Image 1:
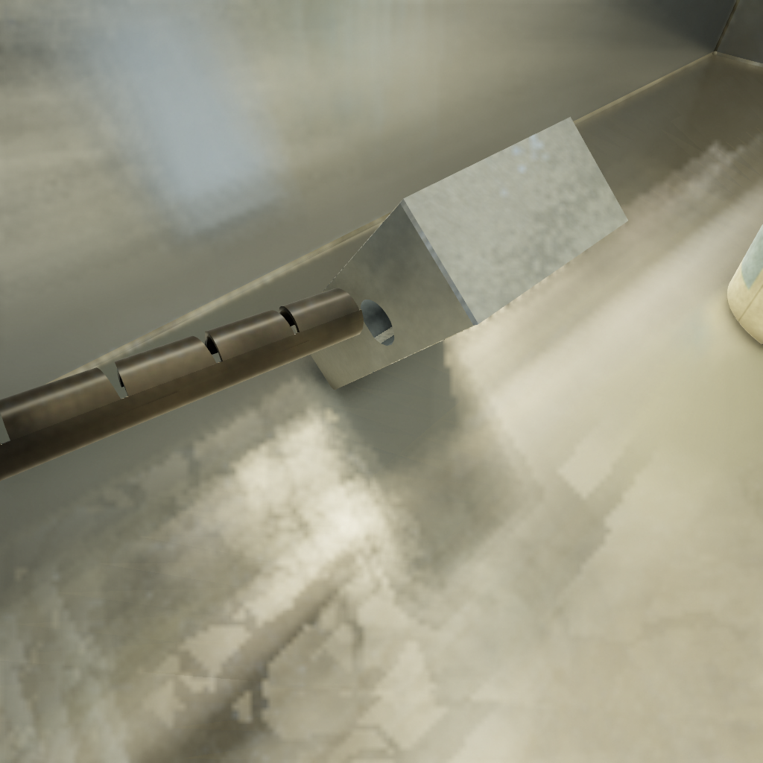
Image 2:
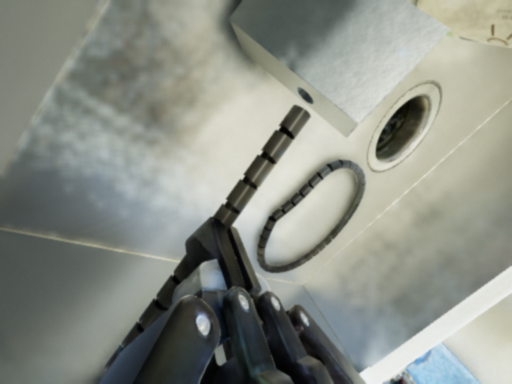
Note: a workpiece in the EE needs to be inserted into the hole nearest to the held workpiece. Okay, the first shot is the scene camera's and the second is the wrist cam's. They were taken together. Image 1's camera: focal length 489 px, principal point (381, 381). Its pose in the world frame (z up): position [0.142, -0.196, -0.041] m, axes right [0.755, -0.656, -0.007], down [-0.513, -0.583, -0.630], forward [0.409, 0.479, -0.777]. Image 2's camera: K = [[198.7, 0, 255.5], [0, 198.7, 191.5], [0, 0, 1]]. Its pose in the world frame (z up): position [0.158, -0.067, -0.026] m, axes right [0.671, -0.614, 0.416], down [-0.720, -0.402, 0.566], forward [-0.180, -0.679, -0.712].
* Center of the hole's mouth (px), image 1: (377, 323)
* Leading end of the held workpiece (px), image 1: (348, 311)
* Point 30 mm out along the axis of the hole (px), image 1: (265, 391)
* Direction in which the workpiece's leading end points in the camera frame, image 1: [0.75, -0.37, 0.54]
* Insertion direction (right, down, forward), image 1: [0.75, -0.51, 0.41]
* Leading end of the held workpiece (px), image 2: (303, 109)
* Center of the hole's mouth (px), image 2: (305, 95)
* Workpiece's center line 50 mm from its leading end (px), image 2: (245, 188)
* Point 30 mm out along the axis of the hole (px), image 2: (266, 139)
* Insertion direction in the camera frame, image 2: [0.67, -0.72, -0.18]
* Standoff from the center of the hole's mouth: 7.3 mm
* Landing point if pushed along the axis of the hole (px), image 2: (313, 98)
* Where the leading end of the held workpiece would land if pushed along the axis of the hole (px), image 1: (374, 296)

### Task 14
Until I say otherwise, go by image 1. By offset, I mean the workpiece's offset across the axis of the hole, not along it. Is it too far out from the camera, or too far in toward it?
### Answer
Too far in toward the camera, 5.4 mm.

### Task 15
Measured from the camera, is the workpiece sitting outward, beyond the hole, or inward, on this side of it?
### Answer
Inward

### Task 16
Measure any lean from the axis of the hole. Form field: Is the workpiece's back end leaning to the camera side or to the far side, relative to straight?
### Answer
The back end leans 8° to the camera side.

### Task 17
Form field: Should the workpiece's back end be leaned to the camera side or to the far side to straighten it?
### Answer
The back end should be leaned 8° to the far side.

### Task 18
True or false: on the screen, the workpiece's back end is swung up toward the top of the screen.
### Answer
True

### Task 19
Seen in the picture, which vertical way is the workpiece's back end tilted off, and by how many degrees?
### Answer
Up, 8°

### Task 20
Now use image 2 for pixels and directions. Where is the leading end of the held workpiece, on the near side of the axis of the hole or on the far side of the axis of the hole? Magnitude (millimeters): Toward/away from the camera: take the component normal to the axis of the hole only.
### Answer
Near side, 6.5 mm

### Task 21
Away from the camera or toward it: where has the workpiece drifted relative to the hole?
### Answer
Toward it

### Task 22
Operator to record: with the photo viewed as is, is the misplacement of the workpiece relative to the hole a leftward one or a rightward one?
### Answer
Rightward

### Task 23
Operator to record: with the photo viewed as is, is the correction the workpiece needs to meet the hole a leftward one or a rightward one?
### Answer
Leftward
